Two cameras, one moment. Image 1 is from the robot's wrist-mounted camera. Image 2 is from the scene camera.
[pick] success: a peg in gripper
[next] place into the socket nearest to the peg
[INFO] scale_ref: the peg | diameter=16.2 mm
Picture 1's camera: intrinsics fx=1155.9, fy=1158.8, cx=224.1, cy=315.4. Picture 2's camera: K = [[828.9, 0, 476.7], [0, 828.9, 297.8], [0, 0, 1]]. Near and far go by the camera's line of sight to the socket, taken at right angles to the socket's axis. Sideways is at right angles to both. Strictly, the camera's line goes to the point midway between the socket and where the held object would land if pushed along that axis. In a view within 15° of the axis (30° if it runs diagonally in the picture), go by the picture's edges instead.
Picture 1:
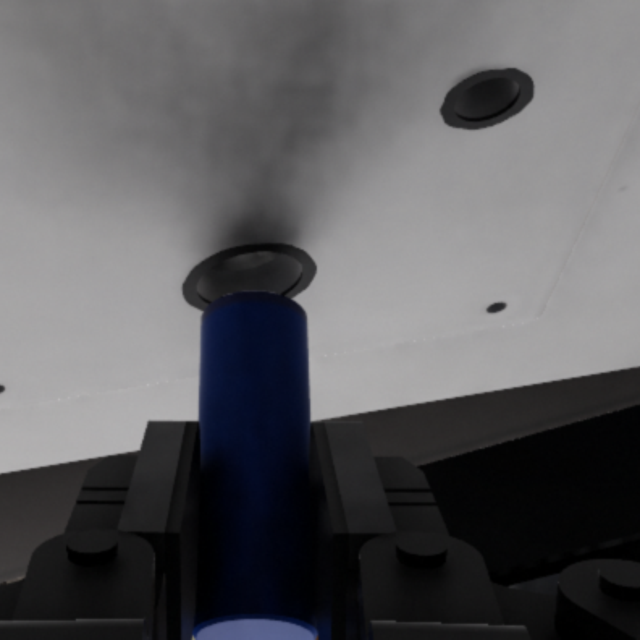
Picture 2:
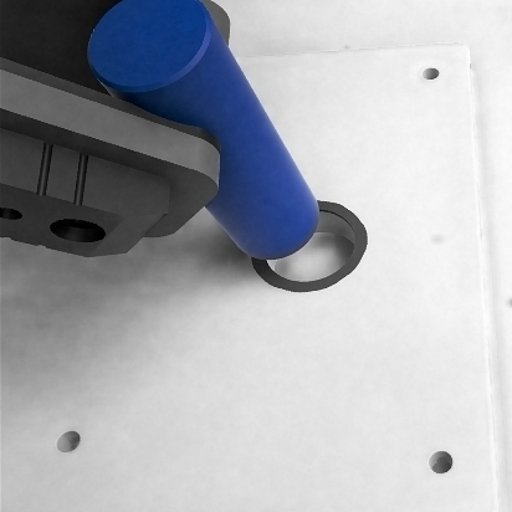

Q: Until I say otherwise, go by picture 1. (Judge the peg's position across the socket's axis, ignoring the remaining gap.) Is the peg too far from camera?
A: No

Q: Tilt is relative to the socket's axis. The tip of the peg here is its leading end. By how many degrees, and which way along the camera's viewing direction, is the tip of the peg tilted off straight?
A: 5° away from the camera

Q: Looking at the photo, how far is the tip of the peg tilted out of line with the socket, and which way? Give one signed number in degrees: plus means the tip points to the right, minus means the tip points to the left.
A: 10°

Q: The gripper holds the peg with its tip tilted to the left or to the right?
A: The tip is tilted to the right.
